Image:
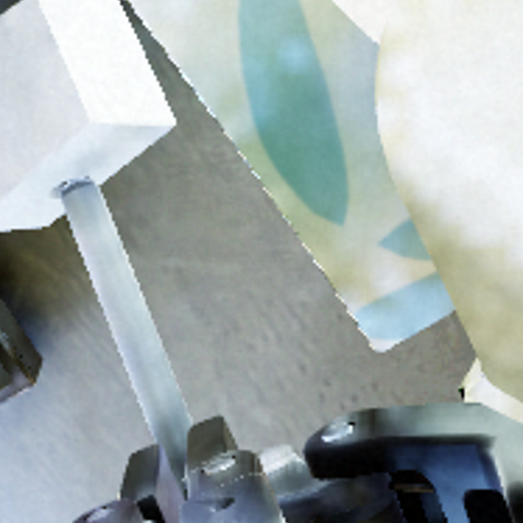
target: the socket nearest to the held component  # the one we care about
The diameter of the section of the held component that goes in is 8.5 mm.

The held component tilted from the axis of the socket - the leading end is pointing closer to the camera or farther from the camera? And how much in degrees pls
closer, 0.3°
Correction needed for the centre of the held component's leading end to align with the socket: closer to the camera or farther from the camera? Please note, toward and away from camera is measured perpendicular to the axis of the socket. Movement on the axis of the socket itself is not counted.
farther
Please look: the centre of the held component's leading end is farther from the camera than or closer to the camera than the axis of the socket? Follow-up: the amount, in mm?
closer, 9 mm
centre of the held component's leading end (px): [74, 179]
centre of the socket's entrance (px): [69, 187]
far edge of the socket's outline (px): [72, 194]
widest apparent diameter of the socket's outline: 45 px
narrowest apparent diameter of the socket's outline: 15 px
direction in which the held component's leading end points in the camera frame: [-0.36, -0.92, 0.17]
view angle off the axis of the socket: 70.6°
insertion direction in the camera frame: [-0.37, -0.91, 0.17]
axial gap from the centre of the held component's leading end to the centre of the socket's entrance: 2 mm
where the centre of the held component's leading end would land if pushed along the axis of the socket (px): [71, 171]
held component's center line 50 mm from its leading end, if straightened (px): [164, 398]
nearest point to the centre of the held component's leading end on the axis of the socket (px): [72, 195]
